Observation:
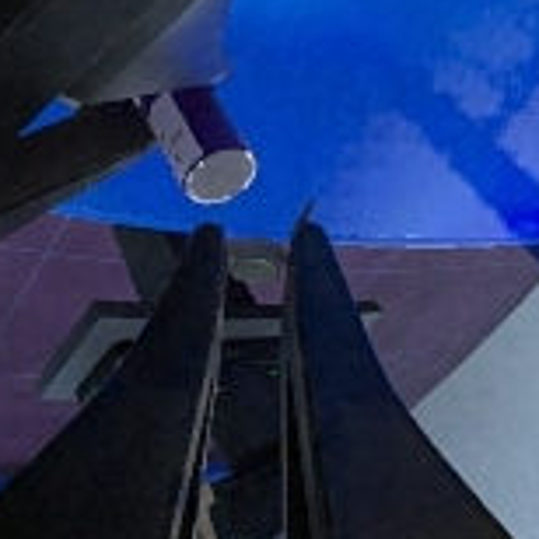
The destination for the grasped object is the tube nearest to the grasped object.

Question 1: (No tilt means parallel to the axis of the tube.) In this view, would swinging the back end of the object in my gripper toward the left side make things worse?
Yes

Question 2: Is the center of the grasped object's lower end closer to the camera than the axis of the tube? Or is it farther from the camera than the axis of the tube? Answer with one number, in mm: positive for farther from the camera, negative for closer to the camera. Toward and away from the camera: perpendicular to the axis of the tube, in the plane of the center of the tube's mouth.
3.7

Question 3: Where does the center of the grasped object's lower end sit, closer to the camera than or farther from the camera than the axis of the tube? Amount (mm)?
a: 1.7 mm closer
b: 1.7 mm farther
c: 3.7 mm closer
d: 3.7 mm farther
d

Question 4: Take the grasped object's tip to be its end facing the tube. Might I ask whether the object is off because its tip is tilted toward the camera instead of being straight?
No

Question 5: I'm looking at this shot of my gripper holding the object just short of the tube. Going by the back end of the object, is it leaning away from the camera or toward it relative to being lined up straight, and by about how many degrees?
Toward the camera, 9°
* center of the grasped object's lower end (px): (256, 253)
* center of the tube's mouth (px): (221, 176)
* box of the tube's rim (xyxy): [190, 152, 252, 199]
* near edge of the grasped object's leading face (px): (248, 236)
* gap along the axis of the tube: 13.5 mm
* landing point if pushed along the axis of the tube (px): (221, 192)
